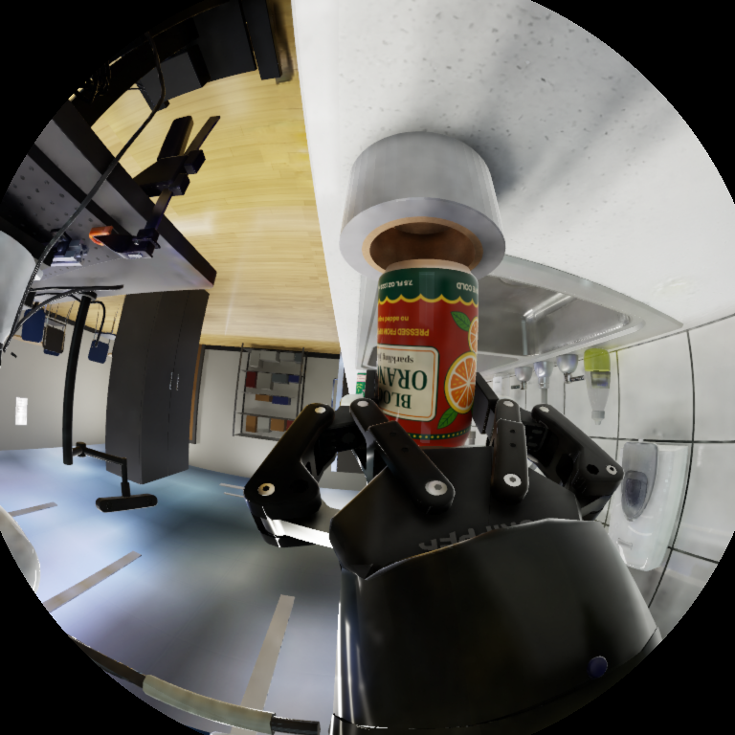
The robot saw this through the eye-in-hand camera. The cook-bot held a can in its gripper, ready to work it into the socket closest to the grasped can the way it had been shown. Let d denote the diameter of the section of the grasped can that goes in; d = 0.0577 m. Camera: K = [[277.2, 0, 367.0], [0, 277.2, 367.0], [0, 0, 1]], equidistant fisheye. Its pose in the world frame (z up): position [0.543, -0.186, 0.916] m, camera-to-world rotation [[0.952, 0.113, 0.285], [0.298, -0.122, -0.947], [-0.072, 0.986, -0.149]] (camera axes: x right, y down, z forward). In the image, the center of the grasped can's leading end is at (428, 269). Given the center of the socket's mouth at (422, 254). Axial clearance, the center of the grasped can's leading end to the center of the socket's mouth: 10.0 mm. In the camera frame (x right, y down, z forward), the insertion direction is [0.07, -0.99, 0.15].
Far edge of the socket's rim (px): (423, 278)
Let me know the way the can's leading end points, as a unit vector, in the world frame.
[-0.13, 0.24, -0.96]
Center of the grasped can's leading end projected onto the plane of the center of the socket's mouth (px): (427, 254)
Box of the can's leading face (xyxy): [385, 258, 470, 277]
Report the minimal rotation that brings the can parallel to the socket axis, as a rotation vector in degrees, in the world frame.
[-14, -8, 0]
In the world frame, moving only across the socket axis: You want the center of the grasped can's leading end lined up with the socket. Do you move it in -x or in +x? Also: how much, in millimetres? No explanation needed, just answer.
3 mm -x
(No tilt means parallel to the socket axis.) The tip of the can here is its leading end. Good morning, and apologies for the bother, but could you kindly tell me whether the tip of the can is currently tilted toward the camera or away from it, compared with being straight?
Toward
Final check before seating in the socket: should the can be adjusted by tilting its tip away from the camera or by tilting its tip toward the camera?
It should be adjusted by tilting its tip 16° away from the camera.
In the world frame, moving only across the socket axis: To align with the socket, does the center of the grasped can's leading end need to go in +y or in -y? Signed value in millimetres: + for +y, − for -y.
-2
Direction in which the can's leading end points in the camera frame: [0.02, -0.99, -0.12]
